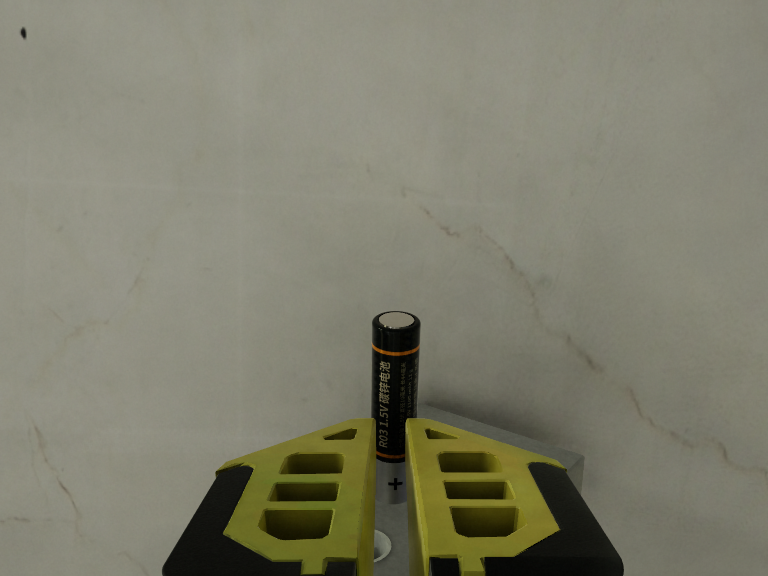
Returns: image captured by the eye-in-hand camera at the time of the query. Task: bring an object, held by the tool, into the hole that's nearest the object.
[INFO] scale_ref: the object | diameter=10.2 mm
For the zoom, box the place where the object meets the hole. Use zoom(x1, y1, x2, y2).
zoom(240, 296, 520, 576)
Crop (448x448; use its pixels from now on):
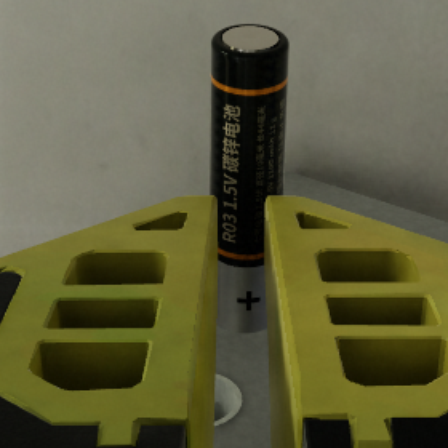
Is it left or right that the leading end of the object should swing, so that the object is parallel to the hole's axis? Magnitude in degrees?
0 deg
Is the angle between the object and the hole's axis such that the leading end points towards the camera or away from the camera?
away
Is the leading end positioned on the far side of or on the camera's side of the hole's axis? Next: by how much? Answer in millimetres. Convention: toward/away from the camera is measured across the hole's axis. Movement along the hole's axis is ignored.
3.3 mm to the camera's side
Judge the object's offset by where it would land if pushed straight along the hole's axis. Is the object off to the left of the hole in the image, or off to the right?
It's off to the right.
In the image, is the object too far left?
No
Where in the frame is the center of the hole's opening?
x=194, y=398
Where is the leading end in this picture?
x=243, y=319
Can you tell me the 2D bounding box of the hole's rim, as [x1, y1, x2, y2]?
[152, 374, 235, 424]
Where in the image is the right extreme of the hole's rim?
x=236, y=399
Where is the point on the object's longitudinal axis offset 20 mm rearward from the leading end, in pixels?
x=246, y=199
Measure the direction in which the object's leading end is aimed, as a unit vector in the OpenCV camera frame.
[-0.02, 0.92, 0.40]
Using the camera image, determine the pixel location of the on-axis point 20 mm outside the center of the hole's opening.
x=194, y=280
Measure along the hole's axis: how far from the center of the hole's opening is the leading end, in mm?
15.7 mm
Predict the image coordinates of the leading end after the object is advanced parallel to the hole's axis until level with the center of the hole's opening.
x=241, y=412
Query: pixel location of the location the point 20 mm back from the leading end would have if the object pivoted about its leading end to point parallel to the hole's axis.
x=245, y=193
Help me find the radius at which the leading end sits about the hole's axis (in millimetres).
7.8
